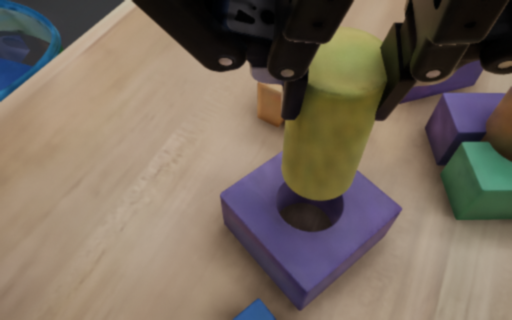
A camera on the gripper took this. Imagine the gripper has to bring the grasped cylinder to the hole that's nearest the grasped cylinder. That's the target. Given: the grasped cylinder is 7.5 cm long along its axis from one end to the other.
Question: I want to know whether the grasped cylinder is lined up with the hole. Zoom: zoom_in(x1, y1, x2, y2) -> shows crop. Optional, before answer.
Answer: zoom_in(200, 0, 490, 290)
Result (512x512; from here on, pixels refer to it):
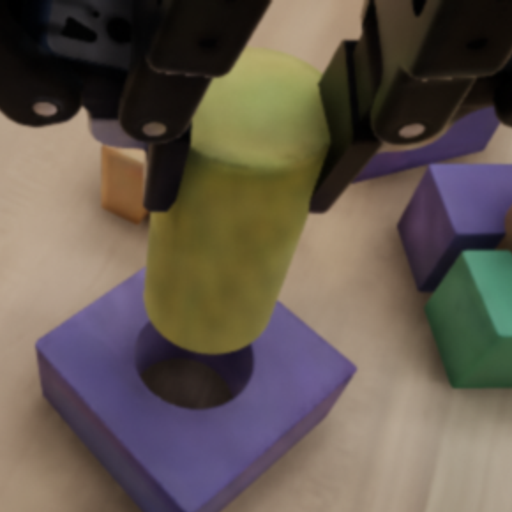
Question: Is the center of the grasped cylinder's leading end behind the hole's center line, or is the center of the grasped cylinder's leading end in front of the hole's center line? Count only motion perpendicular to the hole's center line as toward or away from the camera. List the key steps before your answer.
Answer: Bottom at (207, 299), hole at (193, 354)
Gap along the axis ≈ 27.0 mm
Pushed straight in, it lands at (197, 345)
Its miss has a component of 10.3 px away from the viewer
Scale that way ≈ 2.6 px/mm
Offset = 10.3 / 2.6 = 4.0 mm
Final answer: Behind
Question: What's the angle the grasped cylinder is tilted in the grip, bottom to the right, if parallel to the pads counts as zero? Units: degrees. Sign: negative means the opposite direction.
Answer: 0
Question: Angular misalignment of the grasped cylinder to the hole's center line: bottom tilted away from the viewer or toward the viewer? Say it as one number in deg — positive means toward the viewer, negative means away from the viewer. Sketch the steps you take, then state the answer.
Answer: Bottom at (207, 299)
50 mm back along its center line: (233, 184)
If it were straight, that would be at (233, 181)
The difference has a component of 3.2 px toward the viewer
At about 2.99 px/mm, that's 3.2 / 2.99 = 1.1 mm
Its top leans asin(1.1 / 50) = 1° that way, so its bottom points away from the viewer
Final answer: -1
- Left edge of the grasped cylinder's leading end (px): (145, 285)
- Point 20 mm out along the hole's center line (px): (200, 322)
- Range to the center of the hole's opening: 23.0 cm
